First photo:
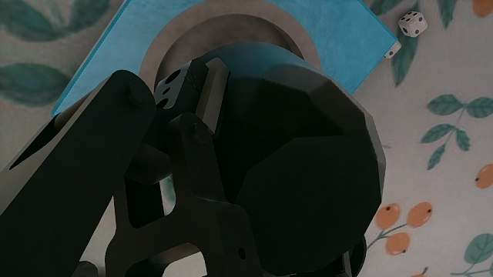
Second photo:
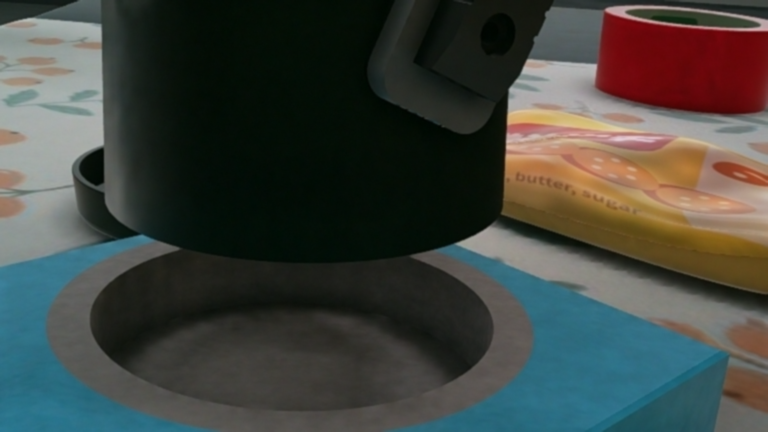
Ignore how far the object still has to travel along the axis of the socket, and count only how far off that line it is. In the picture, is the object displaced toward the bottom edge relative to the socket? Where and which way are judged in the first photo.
Yes
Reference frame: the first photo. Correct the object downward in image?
No
